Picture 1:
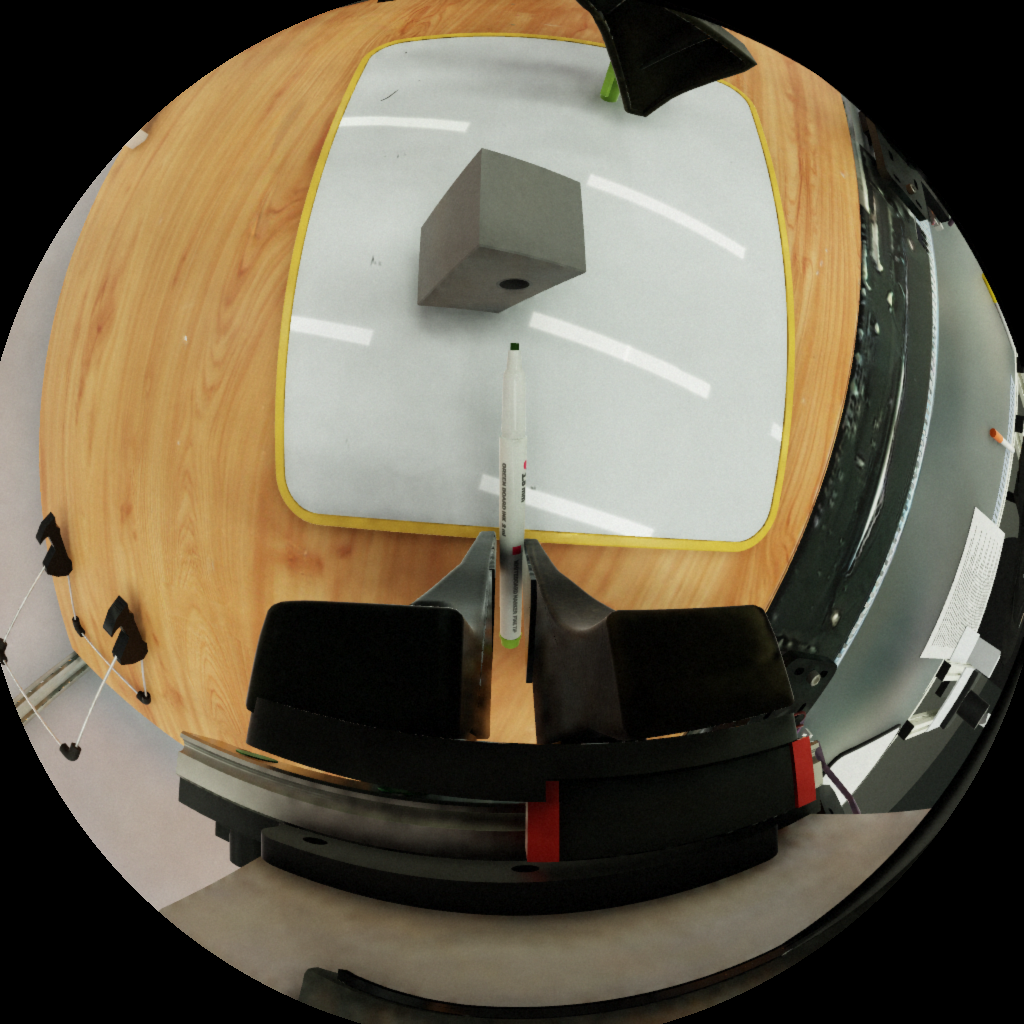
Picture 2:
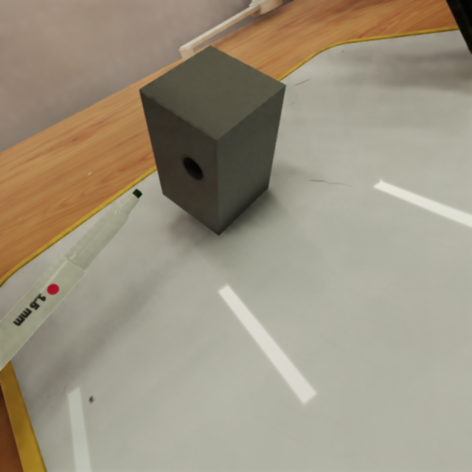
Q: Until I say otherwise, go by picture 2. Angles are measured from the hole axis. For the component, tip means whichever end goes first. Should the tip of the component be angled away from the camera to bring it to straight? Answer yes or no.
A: yes

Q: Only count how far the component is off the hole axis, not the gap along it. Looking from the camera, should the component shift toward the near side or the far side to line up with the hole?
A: Far side

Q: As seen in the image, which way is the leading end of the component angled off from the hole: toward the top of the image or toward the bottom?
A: top

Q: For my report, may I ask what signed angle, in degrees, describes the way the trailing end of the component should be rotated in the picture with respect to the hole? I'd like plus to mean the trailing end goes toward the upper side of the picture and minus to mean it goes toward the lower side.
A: +9°

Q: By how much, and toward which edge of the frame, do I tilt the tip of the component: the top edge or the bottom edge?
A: 9° toward the bottom edge

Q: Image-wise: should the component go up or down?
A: Down
